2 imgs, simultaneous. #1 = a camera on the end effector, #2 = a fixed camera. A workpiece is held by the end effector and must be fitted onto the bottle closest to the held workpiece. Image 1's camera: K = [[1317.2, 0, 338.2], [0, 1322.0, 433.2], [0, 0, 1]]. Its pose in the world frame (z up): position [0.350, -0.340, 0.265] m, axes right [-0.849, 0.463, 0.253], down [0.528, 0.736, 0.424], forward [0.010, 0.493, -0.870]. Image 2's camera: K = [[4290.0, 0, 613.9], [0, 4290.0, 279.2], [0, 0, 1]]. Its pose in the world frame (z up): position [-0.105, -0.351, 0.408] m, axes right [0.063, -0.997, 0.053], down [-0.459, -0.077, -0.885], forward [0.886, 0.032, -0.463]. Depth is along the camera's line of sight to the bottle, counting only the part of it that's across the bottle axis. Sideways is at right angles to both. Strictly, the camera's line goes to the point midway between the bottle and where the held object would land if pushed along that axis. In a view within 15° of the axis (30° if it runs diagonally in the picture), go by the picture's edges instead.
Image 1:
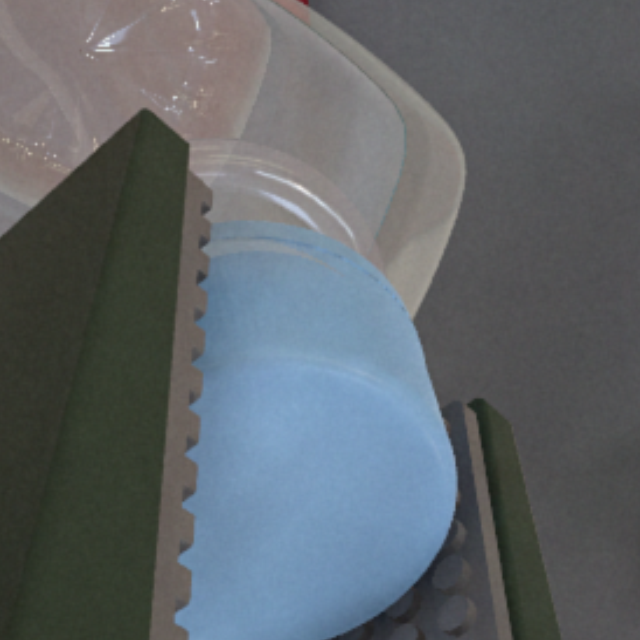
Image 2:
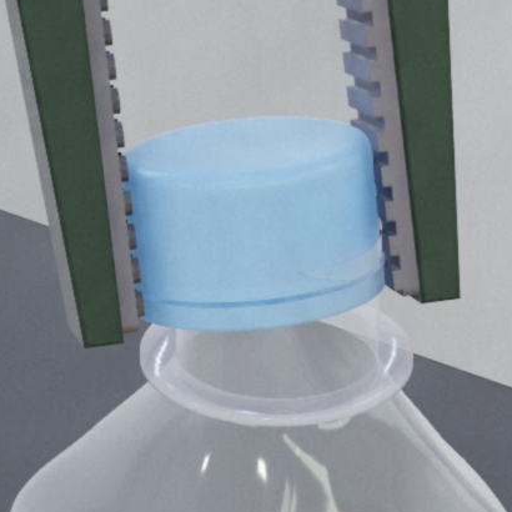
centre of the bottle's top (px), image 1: [213, 326]
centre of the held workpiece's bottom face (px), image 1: [240, 378]
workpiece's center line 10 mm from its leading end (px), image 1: [251, 450]
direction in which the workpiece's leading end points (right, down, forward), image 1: [-0.15, -0.61, 0.78]
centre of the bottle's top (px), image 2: [276, 348]
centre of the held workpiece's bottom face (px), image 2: [258, 294]
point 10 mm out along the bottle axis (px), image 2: [278, 276]
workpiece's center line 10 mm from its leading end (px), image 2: [250, 215]
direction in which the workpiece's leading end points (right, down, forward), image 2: [0.07, 0.96, 0.28]
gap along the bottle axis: 7.3 mm
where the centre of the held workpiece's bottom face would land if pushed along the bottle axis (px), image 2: [257, 346]
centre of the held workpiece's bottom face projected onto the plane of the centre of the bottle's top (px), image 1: [225, 348]
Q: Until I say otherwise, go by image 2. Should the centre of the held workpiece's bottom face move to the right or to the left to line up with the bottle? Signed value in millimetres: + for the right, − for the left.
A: +2.4
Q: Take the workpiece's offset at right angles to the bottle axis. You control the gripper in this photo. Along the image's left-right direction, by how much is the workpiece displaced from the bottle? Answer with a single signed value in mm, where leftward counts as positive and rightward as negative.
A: +2.4 mm
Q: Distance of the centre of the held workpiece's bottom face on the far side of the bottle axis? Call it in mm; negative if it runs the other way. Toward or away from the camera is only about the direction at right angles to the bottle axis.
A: +0.5
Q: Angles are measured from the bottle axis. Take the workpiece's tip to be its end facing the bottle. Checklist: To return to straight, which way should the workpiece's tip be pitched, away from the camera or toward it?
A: The tip should be pitched 12° away from the camera.
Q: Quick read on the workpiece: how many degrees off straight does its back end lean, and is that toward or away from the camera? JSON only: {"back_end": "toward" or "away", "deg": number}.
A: {"back_end": "away", "deg": 12}
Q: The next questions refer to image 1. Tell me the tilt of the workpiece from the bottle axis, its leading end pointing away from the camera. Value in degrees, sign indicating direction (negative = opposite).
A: -9
